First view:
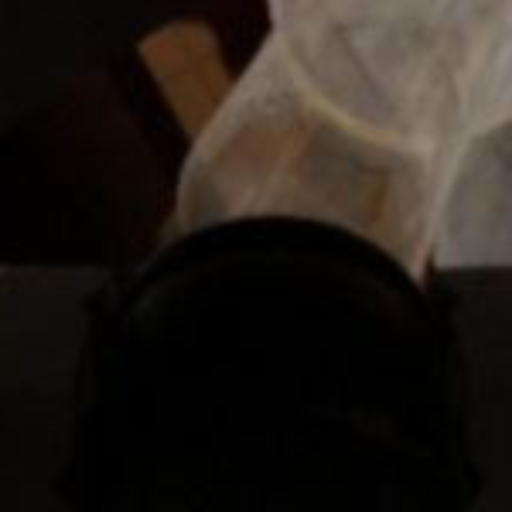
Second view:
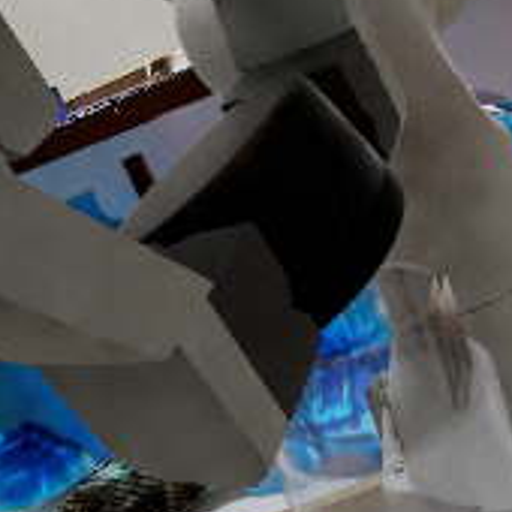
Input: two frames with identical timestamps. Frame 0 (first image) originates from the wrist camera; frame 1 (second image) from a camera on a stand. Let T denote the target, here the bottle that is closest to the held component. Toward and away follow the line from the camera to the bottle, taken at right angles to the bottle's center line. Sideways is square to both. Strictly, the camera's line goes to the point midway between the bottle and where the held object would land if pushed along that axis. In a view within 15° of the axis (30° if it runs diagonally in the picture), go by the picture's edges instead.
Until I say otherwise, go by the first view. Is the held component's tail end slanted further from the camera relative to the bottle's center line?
yes
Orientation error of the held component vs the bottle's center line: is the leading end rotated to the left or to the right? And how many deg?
19° left
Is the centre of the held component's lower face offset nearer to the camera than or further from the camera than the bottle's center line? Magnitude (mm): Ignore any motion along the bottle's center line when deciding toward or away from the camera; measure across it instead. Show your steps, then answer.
The first view: leading end at [271, 346], bottle at [270, 275]
The second view: leading end at [302, 271], bottle at [349, 311]
Let g be the gap along the axis, d the offset away from the first view's camera, and s the offset to the right in the first view
s ≈ 3.0 mm
In the first view it looks 5.1 mm out along the axis: 0.53 g + 0.85 d - 0.02 s = 5.1
In the second view it looks 6.3 mm out along the axis: 0.91 g + 0.33 d - 0.24 s = 6.3
Solving: g = 7.1 mm, d = 1.6 mm
=> 1.6 mm further
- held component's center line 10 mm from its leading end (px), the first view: [271, 448]
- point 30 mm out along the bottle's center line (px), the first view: [155, 502]
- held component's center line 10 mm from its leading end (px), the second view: [244, 211]
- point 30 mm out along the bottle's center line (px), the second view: [254, 73]
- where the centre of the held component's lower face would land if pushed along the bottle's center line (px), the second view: [323, 323]
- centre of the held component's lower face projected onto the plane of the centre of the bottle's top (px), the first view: [289, 304]
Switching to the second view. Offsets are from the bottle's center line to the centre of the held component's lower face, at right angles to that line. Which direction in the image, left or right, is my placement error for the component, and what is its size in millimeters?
Left, 3.4 mm
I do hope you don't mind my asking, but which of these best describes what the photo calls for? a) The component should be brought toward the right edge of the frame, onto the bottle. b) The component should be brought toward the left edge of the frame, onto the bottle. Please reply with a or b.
a
